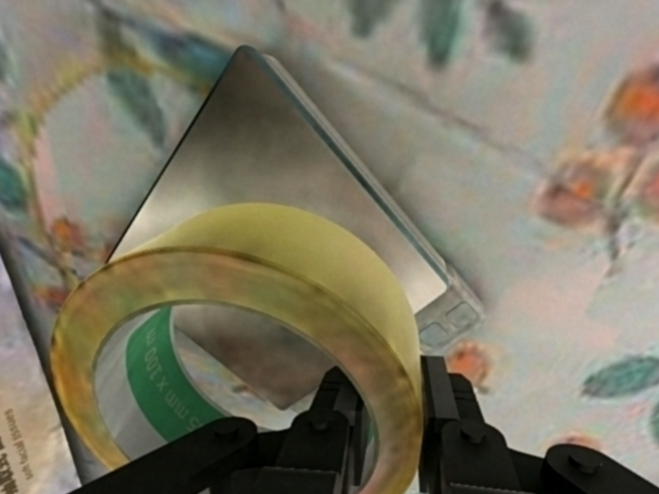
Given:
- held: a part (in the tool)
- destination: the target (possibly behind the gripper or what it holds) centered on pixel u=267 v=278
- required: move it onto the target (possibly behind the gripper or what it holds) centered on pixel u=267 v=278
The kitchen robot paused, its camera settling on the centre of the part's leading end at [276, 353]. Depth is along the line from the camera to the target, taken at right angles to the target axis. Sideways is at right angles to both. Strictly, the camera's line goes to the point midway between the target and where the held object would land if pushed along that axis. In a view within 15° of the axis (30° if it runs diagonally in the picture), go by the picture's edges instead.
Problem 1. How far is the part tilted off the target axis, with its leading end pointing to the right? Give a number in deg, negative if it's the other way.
+1
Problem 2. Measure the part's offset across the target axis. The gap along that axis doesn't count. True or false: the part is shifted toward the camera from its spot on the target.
False
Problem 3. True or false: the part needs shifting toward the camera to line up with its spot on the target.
True
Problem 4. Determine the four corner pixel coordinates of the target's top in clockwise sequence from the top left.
[241, 35], [455, 288], [282, 415], [99, 268]
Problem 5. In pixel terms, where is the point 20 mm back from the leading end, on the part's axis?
[258, 386]
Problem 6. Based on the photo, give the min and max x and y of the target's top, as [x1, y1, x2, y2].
[99, 35, 455, 415]
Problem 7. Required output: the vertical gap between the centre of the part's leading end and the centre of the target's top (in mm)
23.1
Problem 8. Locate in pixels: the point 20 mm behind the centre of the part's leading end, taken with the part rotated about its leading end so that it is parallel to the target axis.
[259, 386]
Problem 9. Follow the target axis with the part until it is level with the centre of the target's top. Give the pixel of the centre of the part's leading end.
[291, 322]
